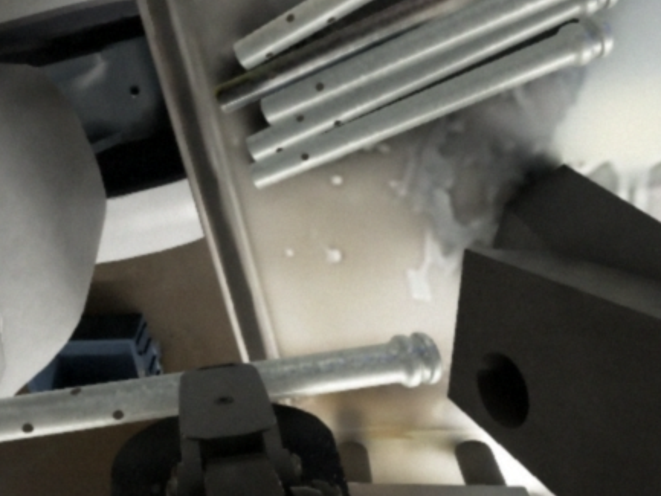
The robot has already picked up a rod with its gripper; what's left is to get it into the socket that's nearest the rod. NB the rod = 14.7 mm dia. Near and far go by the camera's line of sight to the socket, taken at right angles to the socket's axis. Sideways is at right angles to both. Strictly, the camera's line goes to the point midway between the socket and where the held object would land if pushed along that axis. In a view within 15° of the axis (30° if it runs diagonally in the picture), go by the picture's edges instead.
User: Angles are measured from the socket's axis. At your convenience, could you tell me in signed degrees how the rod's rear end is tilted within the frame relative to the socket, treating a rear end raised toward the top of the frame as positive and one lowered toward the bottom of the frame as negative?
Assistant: -7.9°
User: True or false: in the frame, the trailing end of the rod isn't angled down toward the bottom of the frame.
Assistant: False
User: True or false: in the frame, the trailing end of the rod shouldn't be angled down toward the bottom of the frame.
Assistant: True
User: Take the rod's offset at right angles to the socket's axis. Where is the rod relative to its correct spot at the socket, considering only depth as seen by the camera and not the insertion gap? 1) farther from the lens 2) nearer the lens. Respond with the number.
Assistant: 1
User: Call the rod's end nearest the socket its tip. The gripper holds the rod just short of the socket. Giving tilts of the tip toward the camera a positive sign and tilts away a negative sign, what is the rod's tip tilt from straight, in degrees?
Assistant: +4.9°
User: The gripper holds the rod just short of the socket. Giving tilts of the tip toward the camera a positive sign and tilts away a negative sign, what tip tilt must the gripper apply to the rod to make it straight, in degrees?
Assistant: -4.9°
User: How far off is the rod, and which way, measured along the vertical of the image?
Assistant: 8.8 mm toward the top
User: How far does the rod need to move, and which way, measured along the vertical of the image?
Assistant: 8.8 mm toward the bottom
